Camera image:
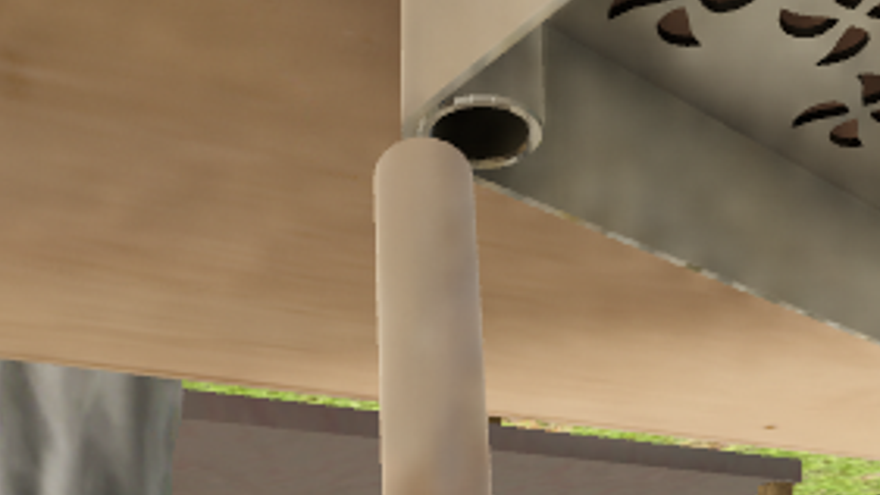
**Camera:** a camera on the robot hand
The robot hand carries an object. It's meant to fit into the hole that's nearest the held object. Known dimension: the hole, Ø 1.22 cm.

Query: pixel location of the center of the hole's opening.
[480, 136]

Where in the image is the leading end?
[423, 178]

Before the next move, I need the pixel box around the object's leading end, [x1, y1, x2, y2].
[374, 134, 472, 219]

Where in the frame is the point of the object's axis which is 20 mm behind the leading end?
[429, 312]

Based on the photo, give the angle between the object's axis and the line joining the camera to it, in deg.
43 deg

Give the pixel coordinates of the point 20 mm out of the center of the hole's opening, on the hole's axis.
[486, 297]

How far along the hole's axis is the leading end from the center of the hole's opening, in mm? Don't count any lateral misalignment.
7.6 mm

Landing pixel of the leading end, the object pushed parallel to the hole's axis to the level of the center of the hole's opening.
[421, 114]

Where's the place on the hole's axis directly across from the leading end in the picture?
[482, 197]

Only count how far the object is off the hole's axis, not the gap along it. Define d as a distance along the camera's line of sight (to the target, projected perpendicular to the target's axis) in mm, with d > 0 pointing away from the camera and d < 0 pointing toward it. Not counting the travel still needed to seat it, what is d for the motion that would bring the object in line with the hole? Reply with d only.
4.8

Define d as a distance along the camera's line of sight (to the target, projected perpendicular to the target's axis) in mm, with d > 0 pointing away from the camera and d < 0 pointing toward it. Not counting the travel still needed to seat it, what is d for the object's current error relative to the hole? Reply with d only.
-4.8

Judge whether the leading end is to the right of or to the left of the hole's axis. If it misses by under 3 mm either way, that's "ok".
Left

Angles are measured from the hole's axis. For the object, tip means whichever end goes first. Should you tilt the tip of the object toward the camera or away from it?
toward
